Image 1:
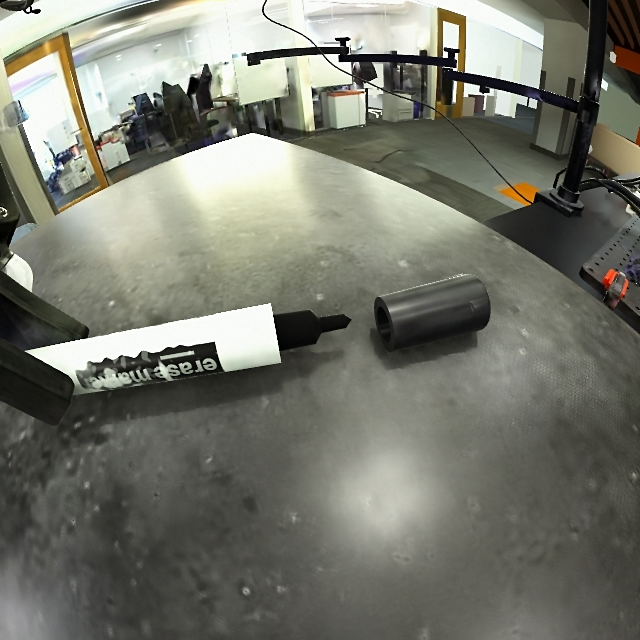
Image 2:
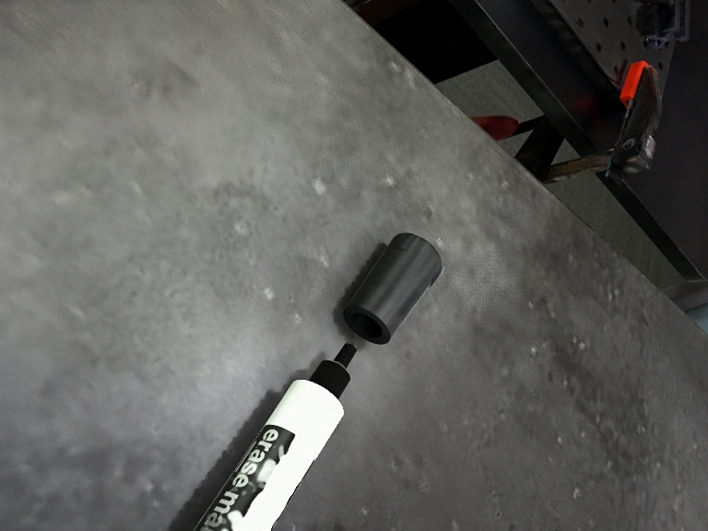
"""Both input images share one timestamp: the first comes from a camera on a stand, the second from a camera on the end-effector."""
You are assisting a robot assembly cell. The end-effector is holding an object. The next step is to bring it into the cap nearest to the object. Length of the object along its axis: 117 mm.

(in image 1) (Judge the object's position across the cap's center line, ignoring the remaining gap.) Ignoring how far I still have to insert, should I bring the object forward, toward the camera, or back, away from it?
I should bring it back.
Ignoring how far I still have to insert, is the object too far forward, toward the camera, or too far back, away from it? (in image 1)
It's too far forward.
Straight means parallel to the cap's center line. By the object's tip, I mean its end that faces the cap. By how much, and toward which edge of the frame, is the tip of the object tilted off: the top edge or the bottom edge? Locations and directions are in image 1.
2.7° toward the bottom edge
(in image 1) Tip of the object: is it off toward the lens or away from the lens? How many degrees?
Away from the lens, 3.1°
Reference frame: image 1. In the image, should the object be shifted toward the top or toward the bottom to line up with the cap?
Toward the bottom
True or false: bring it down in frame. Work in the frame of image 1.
True
